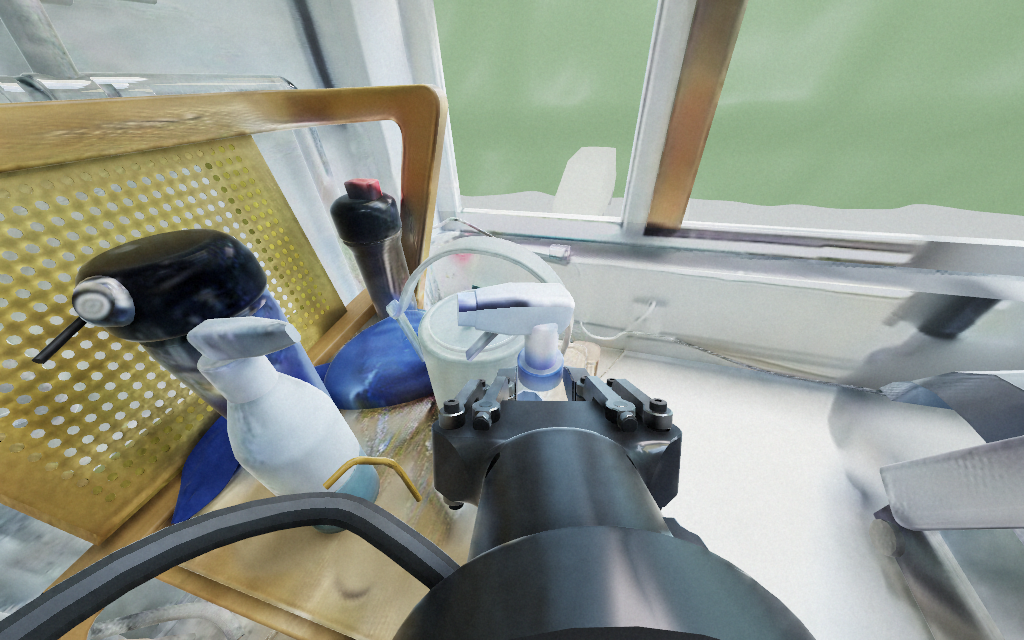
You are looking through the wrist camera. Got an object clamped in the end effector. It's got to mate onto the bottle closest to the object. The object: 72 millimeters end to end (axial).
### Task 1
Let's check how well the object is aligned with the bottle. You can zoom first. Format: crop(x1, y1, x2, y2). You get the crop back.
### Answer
crop(500, 260, 680, 440)
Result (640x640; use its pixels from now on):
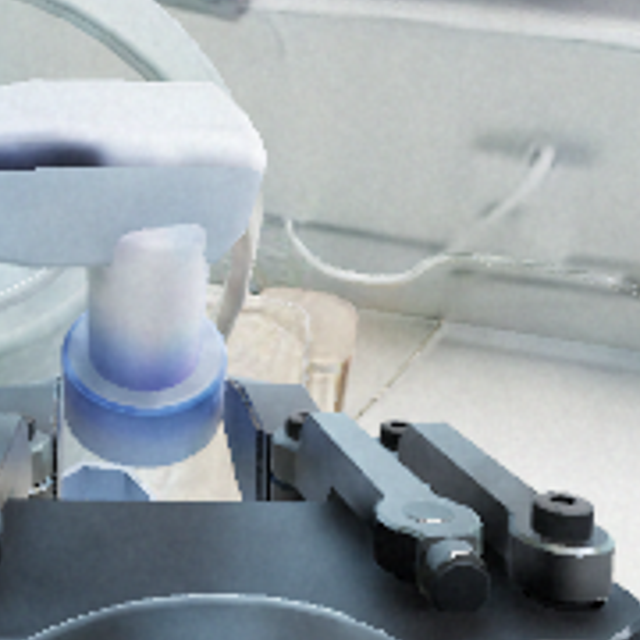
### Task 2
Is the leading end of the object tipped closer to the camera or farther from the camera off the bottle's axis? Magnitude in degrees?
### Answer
1 deg farther
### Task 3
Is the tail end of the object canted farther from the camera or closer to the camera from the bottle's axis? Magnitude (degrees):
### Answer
1 deg closer
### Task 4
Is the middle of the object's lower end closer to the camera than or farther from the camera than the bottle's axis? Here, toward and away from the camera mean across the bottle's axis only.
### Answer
Farther
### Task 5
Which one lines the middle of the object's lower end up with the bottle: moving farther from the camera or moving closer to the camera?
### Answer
Closer
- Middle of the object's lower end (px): (142, 404)
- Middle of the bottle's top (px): (97, 508)
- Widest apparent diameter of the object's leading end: 160 px
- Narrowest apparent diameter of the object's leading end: 121 px
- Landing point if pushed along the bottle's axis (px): (140, 503)
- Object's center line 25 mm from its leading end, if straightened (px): (143, 314)
